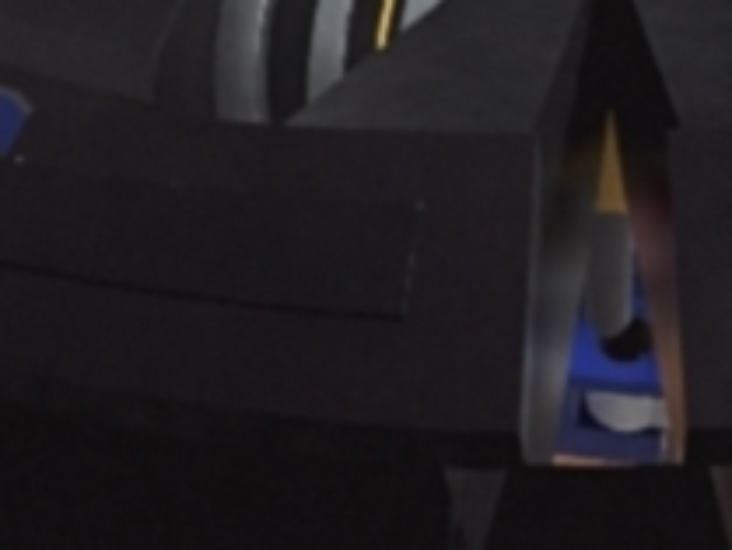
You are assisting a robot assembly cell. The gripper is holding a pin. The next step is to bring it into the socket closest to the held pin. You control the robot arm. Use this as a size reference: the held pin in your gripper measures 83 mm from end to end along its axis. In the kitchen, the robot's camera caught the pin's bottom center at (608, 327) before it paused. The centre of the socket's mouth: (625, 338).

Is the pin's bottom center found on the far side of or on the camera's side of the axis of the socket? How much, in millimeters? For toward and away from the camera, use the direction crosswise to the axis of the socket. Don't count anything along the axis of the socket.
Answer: Camera's side, 1.7 mm

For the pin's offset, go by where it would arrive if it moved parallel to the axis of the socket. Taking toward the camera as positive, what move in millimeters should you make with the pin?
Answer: -1.7 mm

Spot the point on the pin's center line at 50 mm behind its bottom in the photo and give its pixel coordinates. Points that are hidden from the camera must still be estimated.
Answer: (605, 169)

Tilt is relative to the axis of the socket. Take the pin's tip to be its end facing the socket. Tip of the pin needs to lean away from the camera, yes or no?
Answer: Yes

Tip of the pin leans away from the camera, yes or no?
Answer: No

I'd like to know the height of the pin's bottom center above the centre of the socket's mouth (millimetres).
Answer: 11.9 mm

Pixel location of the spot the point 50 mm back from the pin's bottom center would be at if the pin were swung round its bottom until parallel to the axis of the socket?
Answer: (598, 204)

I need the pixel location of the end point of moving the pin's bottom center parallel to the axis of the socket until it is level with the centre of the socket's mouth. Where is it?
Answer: (610, 348)
